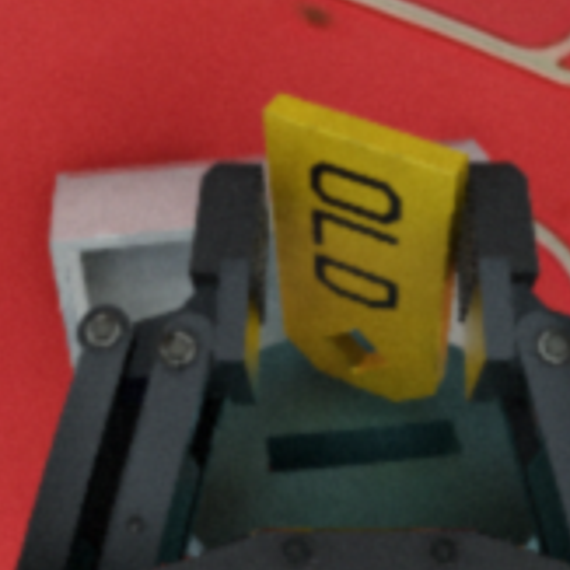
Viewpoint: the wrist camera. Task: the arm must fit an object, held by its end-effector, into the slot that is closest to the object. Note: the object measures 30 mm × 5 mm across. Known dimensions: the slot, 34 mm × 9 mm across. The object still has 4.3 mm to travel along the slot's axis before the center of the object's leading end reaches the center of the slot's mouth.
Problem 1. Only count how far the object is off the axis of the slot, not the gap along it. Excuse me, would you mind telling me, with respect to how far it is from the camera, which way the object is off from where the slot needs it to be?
Too far from the camera

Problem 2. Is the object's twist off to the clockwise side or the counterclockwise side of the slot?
clockwise

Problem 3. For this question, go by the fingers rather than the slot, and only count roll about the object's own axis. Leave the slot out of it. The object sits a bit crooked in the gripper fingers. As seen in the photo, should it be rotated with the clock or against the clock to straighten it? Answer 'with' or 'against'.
against

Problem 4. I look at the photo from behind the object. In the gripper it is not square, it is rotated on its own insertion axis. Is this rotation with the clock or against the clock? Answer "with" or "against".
with

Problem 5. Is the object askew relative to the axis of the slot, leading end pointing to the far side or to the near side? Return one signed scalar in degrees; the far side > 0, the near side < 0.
+14

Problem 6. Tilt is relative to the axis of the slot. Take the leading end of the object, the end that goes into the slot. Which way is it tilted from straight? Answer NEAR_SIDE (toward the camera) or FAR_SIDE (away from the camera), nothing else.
FAR_SIDE

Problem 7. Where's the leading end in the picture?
(362, 376)

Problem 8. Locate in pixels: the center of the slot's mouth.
(363, 446)

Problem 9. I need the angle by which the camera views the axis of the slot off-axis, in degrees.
45°

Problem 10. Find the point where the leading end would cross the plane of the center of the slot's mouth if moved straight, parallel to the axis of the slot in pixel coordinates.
(362, 394)

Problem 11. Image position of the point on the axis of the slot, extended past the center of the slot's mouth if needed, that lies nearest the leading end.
(363, 428)
